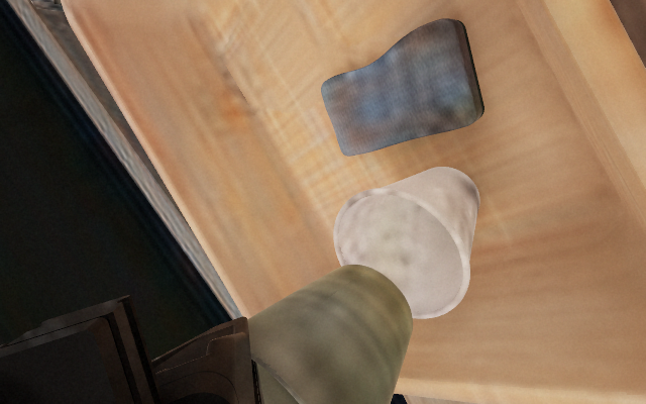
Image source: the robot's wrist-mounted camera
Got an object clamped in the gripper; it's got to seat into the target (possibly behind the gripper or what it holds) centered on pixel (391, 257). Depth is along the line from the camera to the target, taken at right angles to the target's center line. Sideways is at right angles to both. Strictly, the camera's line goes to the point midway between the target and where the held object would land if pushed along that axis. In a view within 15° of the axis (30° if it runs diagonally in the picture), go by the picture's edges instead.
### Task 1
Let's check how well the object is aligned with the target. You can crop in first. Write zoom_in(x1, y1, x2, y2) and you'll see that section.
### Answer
zoom_in(180, 24, 560, 404)
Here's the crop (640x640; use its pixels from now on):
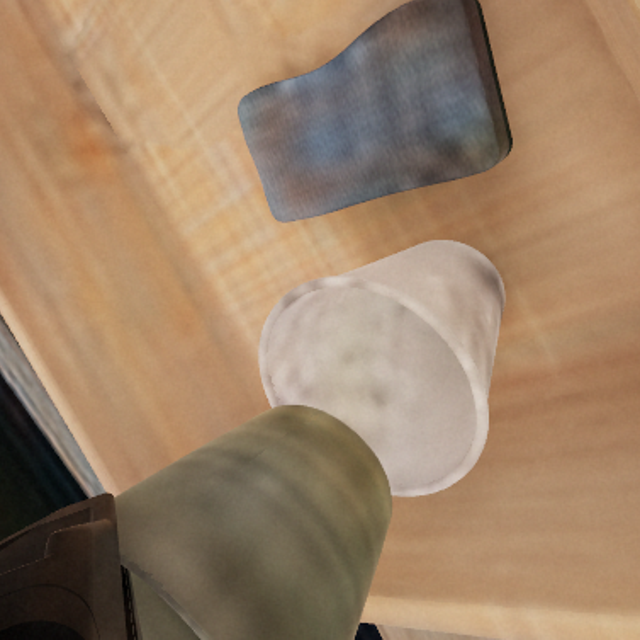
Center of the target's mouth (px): (356, 393)
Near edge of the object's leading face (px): (357, 429)
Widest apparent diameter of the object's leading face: 165 px
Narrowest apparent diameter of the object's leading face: 108 px
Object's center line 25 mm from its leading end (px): (278, 520)
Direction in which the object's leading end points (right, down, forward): [0.58, -0.33, 0.75]
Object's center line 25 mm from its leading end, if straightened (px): (276, 522)
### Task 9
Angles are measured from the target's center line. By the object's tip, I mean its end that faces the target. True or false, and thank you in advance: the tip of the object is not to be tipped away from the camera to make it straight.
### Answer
True
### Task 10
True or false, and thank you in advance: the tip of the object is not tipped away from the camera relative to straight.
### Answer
False
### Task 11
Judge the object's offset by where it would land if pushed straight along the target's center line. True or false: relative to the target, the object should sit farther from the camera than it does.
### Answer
False
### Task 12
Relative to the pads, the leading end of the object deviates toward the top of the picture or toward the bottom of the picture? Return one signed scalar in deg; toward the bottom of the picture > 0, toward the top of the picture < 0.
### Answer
-7
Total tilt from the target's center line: 3 degrees
